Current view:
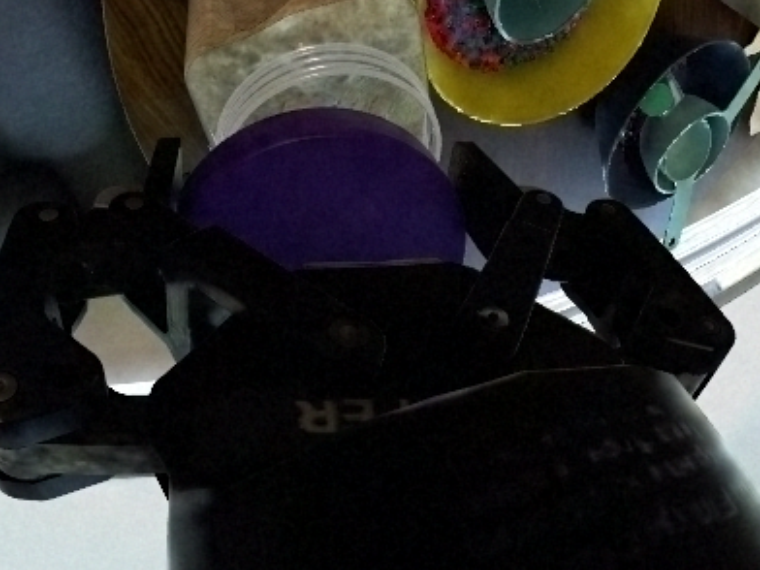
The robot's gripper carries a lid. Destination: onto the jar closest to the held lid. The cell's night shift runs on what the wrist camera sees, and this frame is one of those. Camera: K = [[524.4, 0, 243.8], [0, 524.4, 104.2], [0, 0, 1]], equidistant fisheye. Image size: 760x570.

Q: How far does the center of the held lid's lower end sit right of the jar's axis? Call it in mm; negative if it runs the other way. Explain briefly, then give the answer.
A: Leading end at [315, 245], jar at [335, 169]
Gap along the axis ≈ 37.5 mm
Pushed straight on, it lands at [299, 168]
Its miss has a component of 34.5 px left
Scale that way ≈ 2.65 px/mm
Offset = 34.5 / 2.65 = 13.0 mm
=> -13.0
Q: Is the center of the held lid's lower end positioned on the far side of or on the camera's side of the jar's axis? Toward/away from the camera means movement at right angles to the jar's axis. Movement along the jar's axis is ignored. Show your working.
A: Leading end at [315, 245], jar at [335, 169]
Gap along the axis ≈ 37.5 mm
Pushed straight on, it lands at [299, 168]
Its miss has a component of 9.5 px towards the camera
Scale that way ≈ 1.92 px/mm
Offset = 9.5 / 1.92 = 4.9 mm
=> Camera's side
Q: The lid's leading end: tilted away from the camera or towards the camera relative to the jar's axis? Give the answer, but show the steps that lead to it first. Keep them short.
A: If it were straight, the lid would be seen about 51° from end-on
It's seen about 37° from end-on
Its rear end leans 51 - 37 = 14° towards the camera, so its leading end points away from the camera
=> Away
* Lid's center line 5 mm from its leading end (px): [317, 254]
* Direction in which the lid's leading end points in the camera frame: [-0.03, -0.36, 0.93]
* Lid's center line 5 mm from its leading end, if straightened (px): [318, 256]
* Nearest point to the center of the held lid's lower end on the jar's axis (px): [356, 244]
